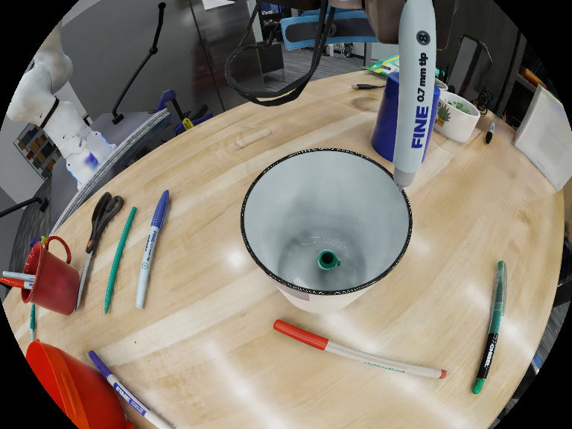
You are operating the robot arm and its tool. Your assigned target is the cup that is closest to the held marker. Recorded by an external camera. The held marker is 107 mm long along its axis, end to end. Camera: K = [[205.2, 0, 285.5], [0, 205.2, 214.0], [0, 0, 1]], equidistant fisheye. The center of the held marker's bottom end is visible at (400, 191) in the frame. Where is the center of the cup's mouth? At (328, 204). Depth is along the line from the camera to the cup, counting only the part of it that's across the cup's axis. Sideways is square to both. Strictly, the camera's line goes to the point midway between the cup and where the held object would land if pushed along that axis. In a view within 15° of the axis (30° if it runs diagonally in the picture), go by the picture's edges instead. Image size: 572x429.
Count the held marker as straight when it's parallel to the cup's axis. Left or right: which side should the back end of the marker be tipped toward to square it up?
Right
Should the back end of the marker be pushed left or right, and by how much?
Right, 8°
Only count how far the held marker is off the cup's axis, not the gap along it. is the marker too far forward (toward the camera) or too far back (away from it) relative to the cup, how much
too far back, 13.9 mm
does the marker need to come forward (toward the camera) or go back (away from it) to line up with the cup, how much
forward, 13.9 mm
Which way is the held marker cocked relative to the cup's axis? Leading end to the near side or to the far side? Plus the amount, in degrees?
2° to the near side
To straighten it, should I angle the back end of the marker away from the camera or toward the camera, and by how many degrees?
Toward the camera, 2 degrees
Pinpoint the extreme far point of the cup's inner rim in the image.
(349, 152)
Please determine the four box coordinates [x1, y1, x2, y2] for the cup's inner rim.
[243, 150, 409, 289]
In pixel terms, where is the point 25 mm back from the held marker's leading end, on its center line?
(410, 139)
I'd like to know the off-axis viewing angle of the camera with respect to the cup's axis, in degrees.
36
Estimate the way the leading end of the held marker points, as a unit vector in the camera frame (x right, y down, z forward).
[0.23, 0.61, 0.76]
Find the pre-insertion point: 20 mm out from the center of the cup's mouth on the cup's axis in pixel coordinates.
(330, 168)
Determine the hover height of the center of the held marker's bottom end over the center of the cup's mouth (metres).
0.0052
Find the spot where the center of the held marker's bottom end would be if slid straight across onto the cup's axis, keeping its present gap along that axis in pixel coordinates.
(328, 196)
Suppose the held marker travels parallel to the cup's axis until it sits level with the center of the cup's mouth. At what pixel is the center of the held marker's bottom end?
(396, 199)
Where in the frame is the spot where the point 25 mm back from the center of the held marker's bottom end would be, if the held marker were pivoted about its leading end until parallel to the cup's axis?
(420, 143)
